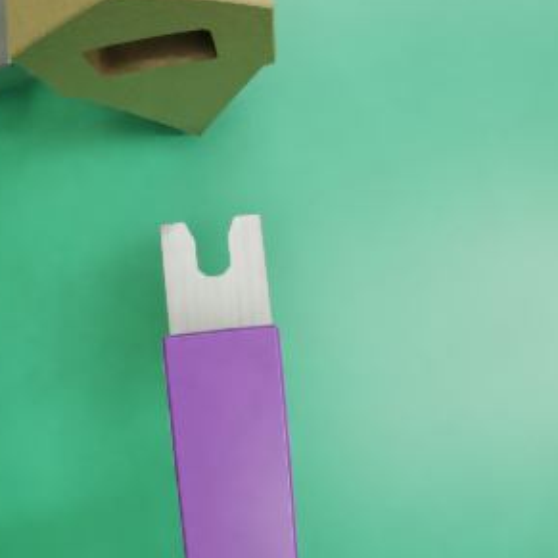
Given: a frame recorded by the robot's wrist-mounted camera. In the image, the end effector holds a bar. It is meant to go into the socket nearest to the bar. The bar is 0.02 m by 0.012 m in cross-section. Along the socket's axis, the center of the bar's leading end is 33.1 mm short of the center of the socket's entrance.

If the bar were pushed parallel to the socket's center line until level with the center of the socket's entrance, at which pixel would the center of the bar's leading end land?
x=192, y=59

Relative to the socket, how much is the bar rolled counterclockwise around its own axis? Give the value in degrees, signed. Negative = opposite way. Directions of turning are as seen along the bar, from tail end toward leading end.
-2.8

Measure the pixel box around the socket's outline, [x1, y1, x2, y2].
[79, 28, 218, 78]

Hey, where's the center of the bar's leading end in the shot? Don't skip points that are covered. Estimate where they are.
x=210, y=221

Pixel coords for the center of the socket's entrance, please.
x=151, y=53

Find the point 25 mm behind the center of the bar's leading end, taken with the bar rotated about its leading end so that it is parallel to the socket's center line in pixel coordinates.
x=223, y=354

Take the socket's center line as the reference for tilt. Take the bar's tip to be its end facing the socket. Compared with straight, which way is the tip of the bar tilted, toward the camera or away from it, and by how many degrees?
Away from the camera, 11.1°

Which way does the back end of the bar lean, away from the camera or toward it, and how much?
Toward the camera, 11.1 degrees.

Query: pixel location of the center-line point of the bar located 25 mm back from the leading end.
x=223, y=355

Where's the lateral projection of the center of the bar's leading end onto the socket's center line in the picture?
x=169, y=222

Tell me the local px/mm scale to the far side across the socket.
2.2

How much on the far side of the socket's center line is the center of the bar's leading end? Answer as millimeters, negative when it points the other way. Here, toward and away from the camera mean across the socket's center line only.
4.7

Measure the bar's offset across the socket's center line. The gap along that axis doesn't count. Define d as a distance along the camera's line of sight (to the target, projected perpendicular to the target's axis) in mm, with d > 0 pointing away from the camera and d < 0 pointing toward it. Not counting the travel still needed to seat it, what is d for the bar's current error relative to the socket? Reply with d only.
4.7

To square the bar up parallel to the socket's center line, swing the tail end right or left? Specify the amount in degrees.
0.4° right

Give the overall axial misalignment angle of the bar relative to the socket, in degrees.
11.1
